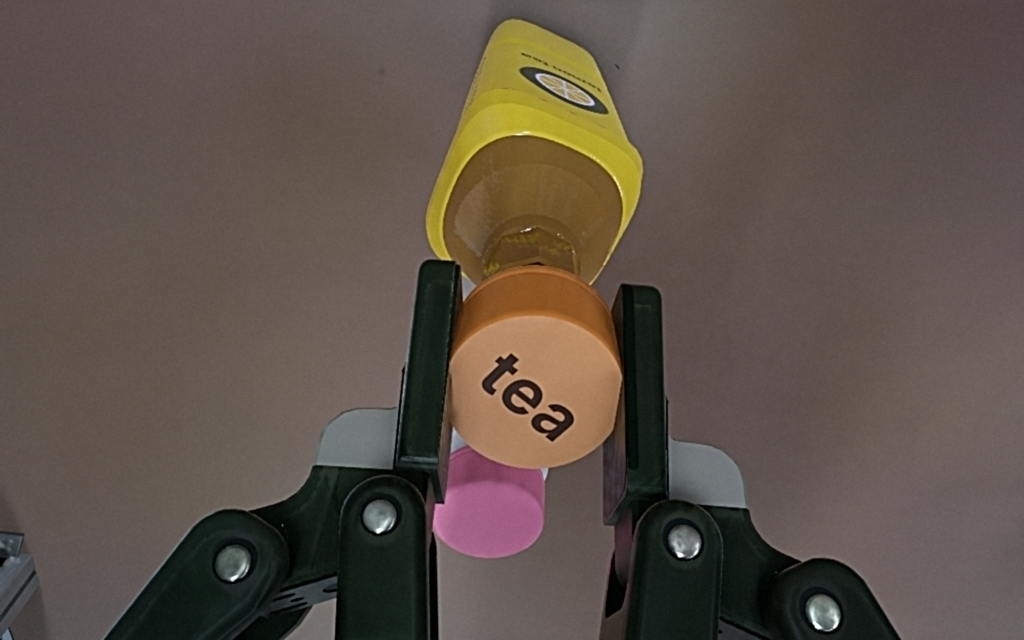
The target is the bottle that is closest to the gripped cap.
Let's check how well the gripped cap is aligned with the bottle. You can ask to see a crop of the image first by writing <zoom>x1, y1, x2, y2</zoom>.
<zoom>310, 0, 740, 430</zoom>
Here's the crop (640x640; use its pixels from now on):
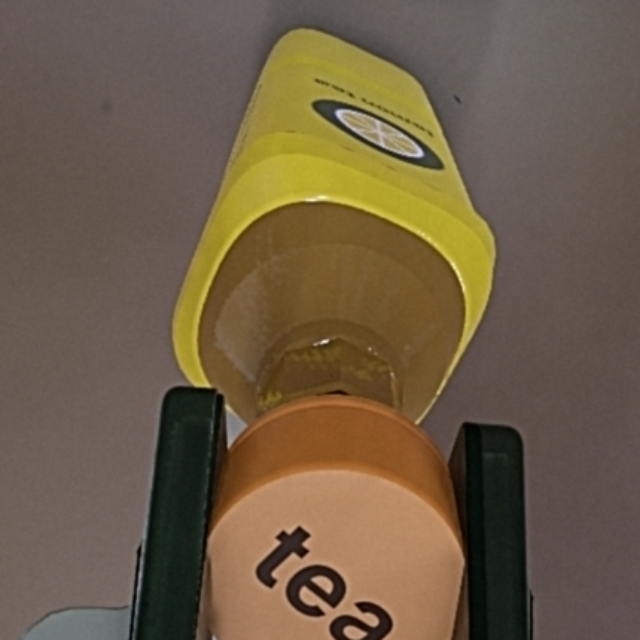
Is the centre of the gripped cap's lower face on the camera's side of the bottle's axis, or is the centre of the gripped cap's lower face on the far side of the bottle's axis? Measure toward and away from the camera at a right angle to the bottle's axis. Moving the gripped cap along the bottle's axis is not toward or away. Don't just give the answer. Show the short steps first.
Leading end at [333, 502], bottle at [330, 450]
Gap along the axis ≈ 35.2 mm
Pushed straight on, it lands at [332, 380]
Its miss has a component of 70.0 px towards the camera
Scale that way ≈ 5.4 px/mm
Offset = 70.0 / 5.4 = 13.0 mm
So: Camera's side
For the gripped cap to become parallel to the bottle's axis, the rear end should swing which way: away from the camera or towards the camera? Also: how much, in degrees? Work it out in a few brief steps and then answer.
If it were straight, the gripped cap would be seen about 34° from end-on
It's seen about 28° from end-on
Its rear end leans 34 - 28 = 6° towards the camera, so its leading end points away from the camera
So: 6 degrees away
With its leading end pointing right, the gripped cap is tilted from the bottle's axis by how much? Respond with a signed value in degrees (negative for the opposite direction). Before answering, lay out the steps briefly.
Leading end at [333, 502]
20 mm back along its center line: [332, 587]
If it were straight, that would be at [334, 600]
The difference has a component of 2.0 px left
At about 8.89 px/mm, that's 2.0 / 8.89 = 0.2 mm
Its rear end leans asin(0.2 / 20) = 1° that way, so its leading end points right
So: 1
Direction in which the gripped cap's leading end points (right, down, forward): [0.04, -0.45, 0.89]
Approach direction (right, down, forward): [0.02, -0.53, 0.85]
